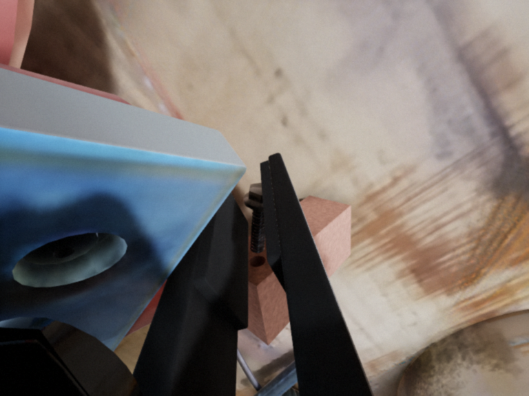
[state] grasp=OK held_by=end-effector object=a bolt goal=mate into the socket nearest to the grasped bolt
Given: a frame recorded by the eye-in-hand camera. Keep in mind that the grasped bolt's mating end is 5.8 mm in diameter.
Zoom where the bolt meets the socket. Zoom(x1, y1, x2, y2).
zoom(190, 160, 320, 290)
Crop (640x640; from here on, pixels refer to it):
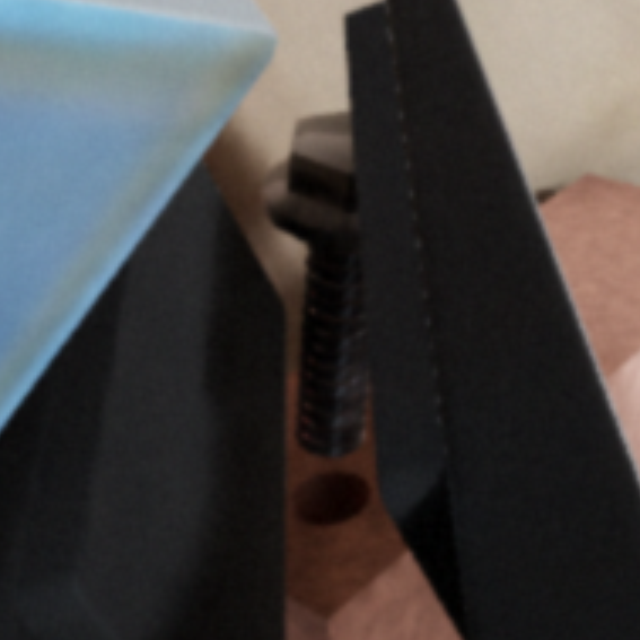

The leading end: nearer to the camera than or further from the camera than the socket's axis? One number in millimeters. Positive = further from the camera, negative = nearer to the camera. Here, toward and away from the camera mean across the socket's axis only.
4.2

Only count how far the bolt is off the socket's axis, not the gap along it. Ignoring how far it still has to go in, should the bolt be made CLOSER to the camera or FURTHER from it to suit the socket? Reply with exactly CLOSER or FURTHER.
CLOSER

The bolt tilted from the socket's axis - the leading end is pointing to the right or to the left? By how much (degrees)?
Left, 11°

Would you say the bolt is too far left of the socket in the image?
No

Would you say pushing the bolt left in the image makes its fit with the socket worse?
No

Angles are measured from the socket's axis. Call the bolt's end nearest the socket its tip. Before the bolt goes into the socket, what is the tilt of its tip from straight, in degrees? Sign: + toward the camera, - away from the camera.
-6°
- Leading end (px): [328, 441]
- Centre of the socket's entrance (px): [330, 497]
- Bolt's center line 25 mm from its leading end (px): [350, 172]
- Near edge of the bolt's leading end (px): [332, 465]
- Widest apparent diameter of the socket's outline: 81 px
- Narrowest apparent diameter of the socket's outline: 52 px
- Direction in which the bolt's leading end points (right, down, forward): [-0.08, 0.87, 0.49]
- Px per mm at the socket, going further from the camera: 8.1
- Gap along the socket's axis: 2.3 mm
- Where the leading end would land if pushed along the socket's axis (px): [333, 463]
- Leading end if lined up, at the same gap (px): [326, 474]
